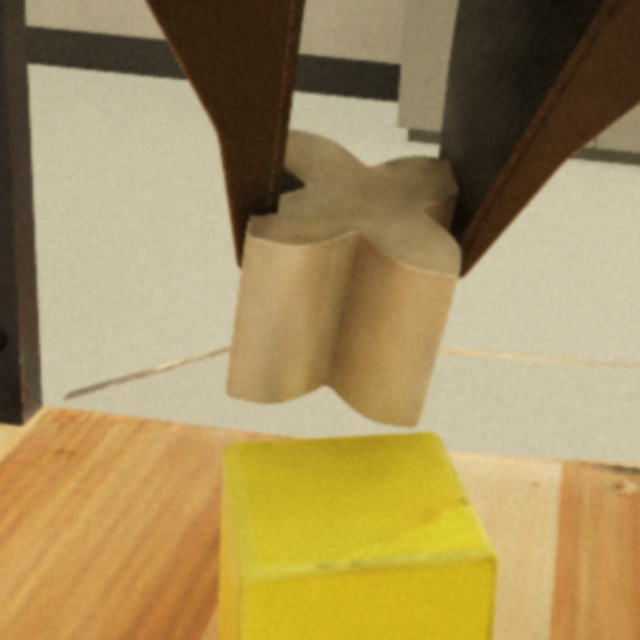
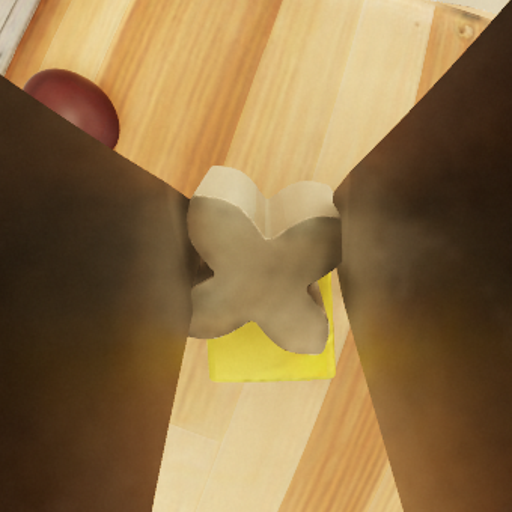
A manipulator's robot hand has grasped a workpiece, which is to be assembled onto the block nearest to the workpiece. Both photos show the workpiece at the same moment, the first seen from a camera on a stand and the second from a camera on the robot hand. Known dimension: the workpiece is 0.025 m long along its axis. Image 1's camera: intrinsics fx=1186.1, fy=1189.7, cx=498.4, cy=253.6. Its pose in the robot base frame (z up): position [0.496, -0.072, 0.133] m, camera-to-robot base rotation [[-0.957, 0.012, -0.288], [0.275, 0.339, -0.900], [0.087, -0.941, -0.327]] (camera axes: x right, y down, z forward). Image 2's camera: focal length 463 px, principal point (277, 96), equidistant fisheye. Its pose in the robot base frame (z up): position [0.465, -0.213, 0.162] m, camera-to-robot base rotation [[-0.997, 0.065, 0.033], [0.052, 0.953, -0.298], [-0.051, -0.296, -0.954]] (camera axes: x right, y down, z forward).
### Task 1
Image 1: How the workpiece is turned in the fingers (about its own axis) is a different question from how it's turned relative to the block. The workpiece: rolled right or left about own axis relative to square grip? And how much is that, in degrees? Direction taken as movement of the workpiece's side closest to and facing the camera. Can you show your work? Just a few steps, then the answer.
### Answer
Across its leading end, its midline runs from (239, 334) to (424, 366)
Square in the fingers, that would run from (238, 349) to (422, 352)
So it's rolled about 13° left
Answer: Left, 13 degrees
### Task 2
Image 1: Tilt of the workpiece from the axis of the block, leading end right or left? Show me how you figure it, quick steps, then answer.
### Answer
Leading end at (332, 350)
20 mm back along its center line: (357, 229)
If it were straight, that would be at (339, 204)
The difference has a component of 19.1 px right
At about 8.17 px/mm, that's 19.1 / 8.17 = 2.3 mm
Its back end leans asin(2.3 / 20) = 7° that way, so its leading end points left
Answer: Left
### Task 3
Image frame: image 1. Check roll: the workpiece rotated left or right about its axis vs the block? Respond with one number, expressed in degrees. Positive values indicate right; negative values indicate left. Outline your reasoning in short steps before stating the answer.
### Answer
Across its leading end, its midline runs from (239, 334) to (424, 366)
Matched to the block, that would run from (238, 349) to (422, 352)
So it's rolled about 13° left
Answer: -13
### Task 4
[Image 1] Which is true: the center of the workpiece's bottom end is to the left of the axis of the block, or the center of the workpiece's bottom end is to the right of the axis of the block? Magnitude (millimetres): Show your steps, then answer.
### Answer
Leading end at (332, 350), block at (352, 492)
Gap along the axis ≈ 9.2 mm
Pushed straight on, it lands at (329, 414)
Its miss has a component of 26.6 px left
Scale that way ≈ 8.0 px/mm
Offset = 26.6 / 8.0 = 3.3 mm
Answer: Left, 3.3 mm
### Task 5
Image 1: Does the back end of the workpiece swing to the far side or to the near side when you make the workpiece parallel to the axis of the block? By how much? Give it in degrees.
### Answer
Far side, 18 degrees
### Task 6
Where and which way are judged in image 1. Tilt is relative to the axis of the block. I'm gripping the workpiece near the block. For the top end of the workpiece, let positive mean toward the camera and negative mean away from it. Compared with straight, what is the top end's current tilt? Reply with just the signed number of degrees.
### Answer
18
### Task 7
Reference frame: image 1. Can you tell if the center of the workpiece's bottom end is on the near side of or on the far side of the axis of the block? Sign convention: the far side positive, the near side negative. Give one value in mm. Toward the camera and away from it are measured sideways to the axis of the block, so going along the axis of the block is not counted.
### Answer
+19.8
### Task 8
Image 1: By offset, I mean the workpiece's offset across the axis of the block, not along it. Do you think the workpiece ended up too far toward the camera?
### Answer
No
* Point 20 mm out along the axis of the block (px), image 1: (361, 336)
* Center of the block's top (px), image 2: (268, 321)
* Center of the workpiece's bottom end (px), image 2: (260, 231)
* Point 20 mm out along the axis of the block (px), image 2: (260, 341)
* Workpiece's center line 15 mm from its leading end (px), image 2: (260, 258)
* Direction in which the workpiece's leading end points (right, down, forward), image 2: [-0.03, -0.02, 1.00]
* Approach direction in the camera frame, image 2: [0.05, 0.30, 0.95]
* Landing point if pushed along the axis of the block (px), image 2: (264, 232)
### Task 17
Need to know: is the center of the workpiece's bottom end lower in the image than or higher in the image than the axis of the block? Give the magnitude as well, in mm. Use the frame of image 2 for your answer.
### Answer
Higher, 20.1 mm
